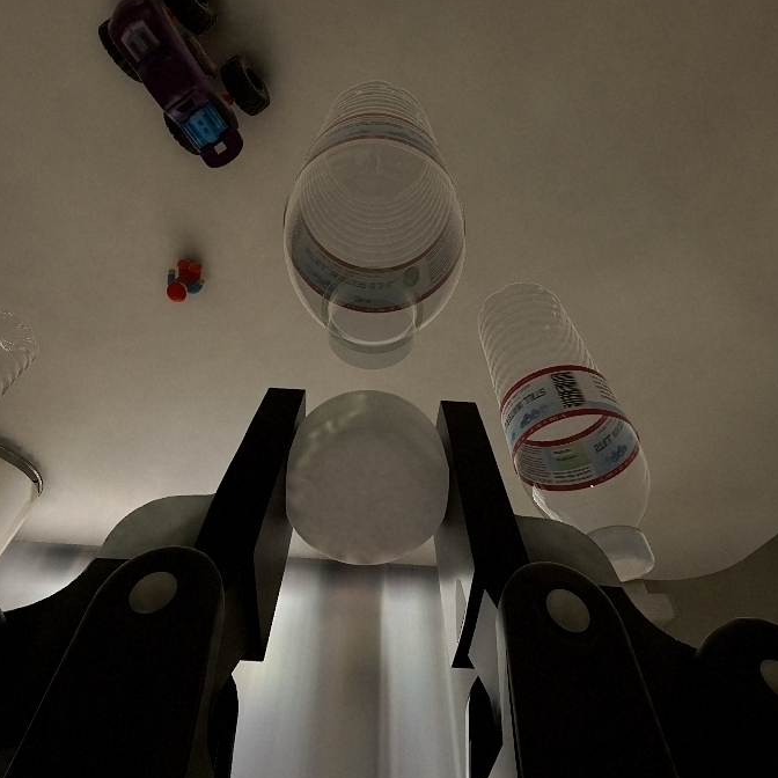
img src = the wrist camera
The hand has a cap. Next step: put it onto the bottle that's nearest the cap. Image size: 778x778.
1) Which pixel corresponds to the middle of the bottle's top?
[371, 336]

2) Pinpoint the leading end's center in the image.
[367, 462]

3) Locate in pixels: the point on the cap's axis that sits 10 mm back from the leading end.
[366, 491]

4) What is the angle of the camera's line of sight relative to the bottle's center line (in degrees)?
36 degrees

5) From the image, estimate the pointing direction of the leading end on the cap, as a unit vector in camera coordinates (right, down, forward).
[-0.02, -0.23, 0.97]

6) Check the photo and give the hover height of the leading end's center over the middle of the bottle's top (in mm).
38.5 mm

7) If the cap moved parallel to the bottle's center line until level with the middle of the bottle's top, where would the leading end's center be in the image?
[372, 337]

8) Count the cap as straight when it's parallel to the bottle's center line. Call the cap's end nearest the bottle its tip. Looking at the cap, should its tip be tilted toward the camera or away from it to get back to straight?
toward

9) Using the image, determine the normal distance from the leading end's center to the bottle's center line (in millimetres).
0.6 mm
